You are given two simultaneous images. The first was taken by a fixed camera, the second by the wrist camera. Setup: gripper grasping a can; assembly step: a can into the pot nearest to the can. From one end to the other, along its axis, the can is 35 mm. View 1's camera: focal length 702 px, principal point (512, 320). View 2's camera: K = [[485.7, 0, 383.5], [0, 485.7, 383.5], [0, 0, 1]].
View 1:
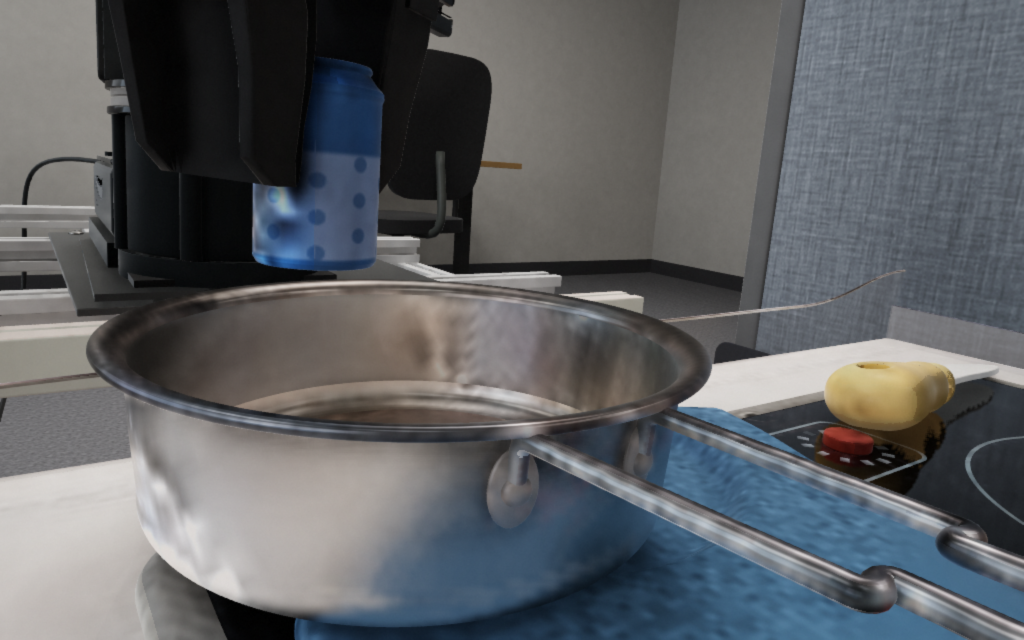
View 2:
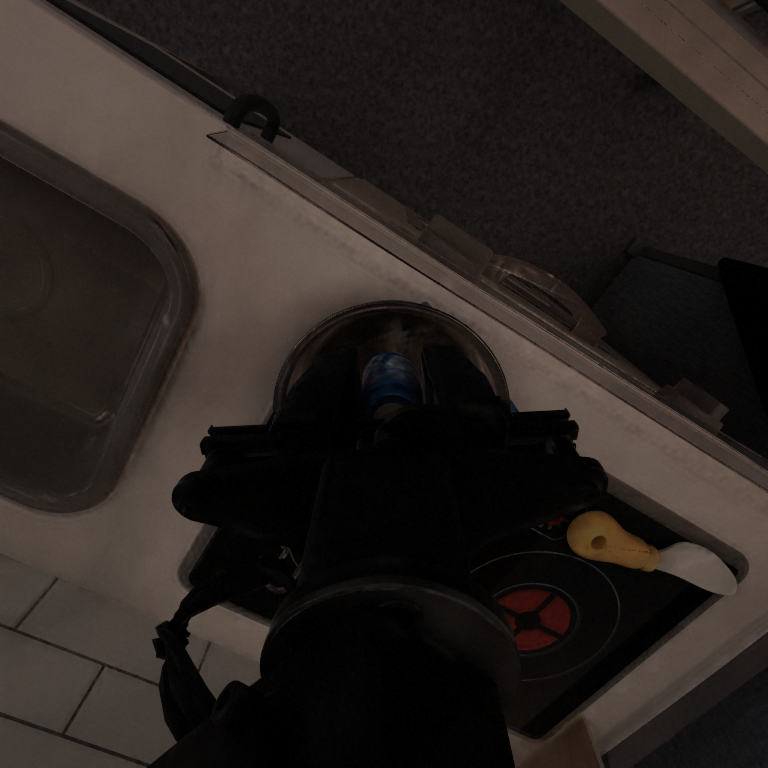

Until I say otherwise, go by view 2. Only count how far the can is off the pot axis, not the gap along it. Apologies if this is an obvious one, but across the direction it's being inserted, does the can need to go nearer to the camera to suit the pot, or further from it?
further
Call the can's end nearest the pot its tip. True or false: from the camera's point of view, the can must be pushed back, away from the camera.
True
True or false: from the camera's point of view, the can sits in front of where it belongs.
True
